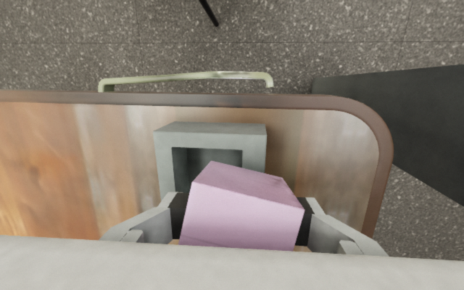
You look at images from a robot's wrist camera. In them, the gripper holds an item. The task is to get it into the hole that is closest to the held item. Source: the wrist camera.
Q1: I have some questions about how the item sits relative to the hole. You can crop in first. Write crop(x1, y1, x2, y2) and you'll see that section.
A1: crop(120, 20, 390, 290)
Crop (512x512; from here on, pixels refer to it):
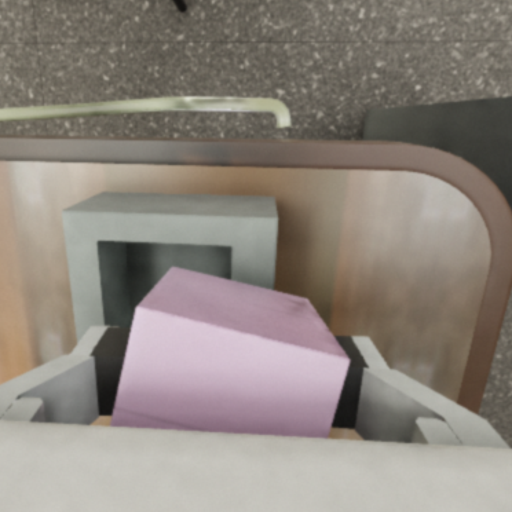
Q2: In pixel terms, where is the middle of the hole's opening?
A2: (165, 305)
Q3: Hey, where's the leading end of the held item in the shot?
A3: (223, 347)
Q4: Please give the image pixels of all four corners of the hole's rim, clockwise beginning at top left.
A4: (96, 240), (232, 245), (229, 367), (107, 357)
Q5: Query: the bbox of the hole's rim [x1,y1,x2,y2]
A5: [96, 240, 232, 367]
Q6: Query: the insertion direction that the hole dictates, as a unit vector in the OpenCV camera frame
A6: [0.12, -0.30, 0.95]
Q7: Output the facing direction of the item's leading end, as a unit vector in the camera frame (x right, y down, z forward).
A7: [0.06, -0.10, 0.99]
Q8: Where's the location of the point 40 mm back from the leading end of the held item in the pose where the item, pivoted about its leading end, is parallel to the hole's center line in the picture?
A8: (208, 437)
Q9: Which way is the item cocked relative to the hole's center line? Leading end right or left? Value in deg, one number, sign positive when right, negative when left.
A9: 0
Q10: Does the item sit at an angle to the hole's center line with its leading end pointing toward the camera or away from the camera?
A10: Away
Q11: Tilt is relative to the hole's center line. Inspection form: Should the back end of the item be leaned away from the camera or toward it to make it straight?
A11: The back end should be leaned 12° away from the camera.
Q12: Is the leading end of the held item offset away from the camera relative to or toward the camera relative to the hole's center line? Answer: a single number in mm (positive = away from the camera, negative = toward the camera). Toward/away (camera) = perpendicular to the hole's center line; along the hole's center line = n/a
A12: +2.8
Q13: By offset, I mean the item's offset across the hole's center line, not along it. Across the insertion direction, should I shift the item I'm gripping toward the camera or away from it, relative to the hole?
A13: I should shift it toward the camera.
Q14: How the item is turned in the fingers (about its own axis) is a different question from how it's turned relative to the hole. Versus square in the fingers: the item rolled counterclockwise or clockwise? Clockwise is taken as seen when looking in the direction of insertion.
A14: Clockwise
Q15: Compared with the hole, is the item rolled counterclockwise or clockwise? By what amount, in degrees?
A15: Clockwise, 12°
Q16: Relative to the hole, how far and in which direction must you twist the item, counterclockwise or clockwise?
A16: Twist it 12° counterclockwise.
